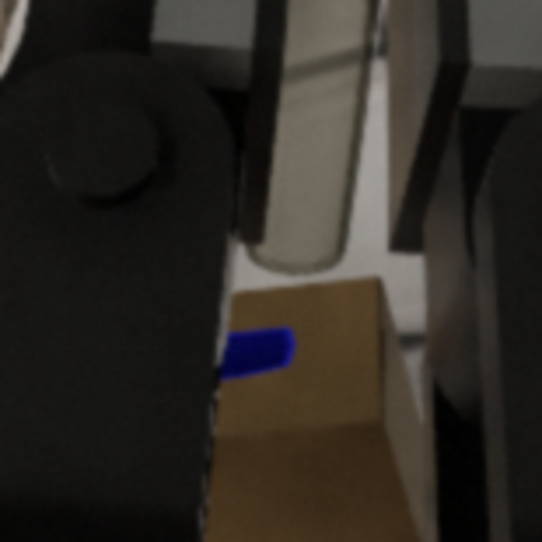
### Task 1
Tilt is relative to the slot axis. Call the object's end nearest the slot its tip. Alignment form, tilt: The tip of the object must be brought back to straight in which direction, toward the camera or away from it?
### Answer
The tip must be brought back 8° toward the camera.
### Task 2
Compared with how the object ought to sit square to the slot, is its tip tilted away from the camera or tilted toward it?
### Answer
Away from the camera
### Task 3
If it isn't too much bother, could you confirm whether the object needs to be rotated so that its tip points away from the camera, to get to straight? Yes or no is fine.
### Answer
No
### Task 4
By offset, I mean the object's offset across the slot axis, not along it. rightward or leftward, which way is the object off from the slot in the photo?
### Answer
rightward
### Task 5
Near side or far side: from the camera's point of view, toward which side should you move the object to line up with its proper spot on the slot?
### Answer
Near side
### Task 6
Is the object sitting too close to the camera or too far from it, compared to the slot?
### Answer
Too far
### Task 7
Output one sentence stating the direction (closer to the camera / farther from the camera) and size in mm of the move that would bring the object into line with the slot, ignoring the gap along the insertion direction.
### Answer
Move it 5.5 mm closer to the camera.
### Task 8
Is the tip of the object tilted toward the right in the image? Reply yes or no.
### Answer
no
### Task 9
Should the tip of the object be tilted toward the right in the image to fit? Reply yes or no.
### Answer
yes
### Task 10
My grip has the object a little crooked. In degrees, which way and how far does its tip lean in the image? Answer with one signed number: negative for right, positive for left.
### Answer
13°
